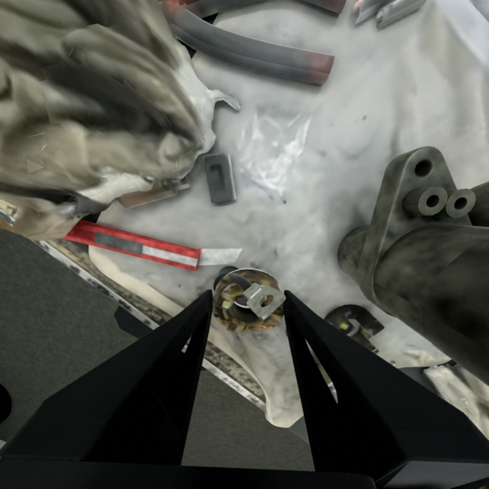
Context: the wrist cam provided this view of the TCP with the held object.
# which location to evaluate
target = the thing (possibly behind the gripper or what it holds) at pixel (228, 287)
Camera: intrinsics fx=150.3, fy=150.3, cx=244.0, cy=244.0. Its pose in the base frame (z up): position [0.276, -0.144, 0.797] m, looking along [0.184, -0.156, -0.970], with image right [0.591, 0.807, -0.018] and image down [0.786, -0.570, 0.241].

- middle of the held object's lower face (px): (248, 294)
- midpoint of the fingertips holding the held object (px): (247, 296)
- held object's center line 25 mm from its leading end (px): (248, 322)
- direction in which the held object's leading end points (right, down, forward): [0.01, -0.45, 0.89]
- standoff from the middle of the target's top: 8.3 mm
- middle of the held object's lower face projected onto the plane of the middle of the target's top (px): (248, 288)

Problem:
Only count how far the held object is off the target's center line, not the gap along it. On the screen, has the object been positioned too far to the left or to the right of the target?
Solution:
It has been positioned too far to the right.

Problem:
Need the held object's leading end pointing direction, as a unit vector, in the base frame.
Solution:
[-0.18, 0.13, -0.97]

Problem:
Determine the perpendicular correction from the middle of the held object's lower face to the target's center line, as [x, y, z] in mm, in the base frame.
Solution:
[-11.6, -13.0, 0.0]

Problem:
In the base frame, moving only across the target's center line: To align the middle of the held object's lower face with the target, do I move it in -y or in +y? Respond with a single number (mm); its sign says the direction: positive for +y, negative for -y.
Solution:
-13.0

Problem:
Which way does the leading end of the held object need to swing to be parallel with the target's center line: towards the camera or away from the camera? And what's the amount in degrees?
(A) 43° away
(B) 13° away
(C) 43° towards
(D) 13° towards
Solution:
B

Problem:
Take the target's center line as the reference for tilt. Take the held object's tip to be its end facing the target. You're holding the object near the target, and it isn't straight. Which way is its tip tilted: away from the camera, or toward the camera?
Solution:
toward

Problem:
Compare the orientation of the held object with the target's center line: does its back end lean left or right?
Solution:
right

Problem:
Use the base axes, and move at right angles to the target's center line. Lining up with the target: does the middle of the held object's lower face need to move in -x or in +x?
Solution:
-x
